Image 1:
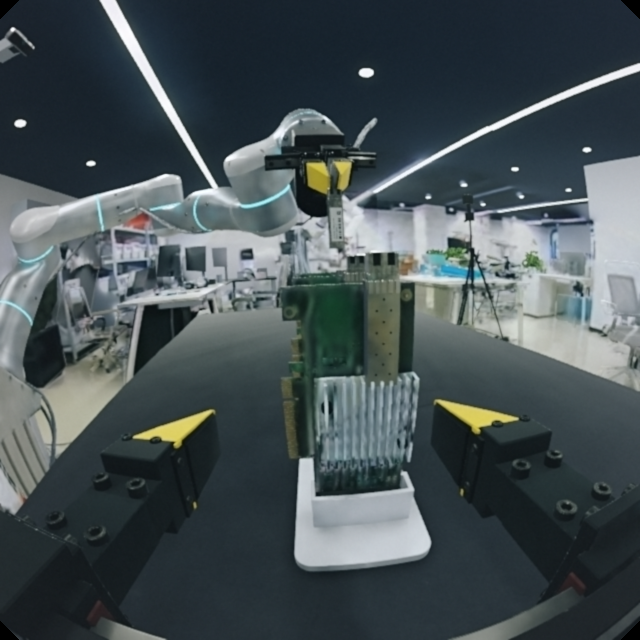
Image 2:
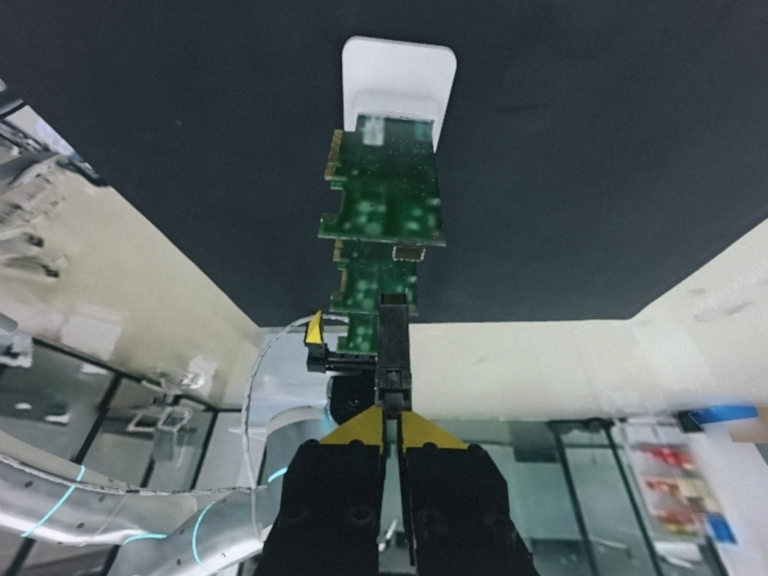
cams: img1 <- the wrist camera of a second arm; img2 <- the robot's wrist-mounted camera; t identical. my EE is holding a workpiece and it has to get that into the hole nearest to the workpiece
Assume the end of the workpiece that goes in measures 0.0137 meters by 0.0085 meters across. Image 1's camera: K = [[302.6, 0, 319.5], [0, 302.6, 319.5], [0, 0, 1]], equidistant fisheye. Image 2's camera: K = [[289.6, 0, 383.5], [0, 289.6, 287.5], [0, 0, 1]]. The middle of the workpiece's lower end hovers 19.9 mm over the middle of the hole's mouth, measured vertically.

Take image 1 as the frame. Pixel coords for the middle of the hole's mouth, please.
(344, 269)
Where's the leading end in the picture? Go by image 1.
(337, 248)
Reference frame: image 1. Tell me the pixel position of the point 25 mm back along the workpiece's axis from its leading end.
(335, 222)
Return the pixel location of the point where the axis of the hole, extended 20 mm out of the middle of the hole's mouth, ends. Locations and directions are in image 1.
(343, 248)
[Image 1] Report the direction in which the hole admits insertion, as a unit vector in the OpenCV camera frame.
[0.04, 0.98, 0.19]
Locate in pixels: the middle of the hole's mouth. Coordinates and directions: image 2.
(408, 253)
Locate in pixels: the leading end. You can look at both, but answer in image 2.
(393, 292)
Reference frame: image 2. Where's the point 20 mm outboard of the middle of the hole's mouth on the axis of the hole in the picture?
(409, 286)
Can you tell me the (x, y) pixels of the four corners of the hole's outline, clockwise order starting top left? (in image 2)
(395, 246), (424, 248), (420, 260), (393, 258)
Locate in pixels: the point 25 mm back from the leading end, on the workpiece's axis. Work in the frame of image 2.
(393, 338)
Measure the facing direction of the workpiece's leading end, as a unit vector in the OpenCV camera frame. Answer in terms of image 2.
[0.02, -0.79, 0.61]
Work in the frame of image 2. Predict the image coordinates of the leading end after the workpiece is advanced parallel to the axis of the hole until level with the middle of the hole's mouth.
(394, 260)
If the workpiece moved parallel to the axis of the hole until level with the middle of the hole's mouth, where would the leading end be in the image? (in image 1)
(337, 270)
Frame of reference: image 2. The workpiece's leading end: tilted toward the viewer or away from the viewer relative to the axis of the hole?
Away
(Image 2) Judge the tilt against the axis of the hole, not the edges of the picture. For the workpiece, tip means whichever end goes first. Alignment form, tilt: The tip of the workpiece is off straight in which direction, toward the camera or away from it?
The tip is off straight by 4° away from the camera.
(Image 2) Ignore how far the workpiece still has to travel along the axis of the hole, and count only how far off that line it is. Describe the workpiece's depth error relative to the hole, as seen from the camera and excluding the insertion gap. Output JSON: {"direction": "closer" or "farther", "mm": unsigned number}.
{"direction": "farther", "mm": 5.2}
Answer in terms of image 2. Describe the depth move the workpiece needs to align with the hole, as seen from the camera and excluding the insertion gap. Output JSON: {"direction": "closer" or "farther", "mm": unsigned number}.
{"direction": "closer", "mm": 5.2}
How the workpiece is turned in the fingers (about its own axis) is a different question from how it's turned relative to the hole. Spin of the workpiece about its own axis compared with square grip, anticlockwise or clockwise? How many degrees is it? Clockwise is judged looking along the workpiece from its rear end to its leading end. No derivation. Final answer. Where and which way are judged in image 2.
3° anticlockwise
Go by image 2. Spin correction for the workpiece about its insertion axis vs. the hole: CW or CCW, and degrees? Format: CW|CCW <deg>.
CW 7
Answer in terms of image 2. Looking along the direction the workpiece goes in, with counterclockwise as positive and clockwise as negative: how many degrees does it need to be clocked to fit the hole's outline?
-7°
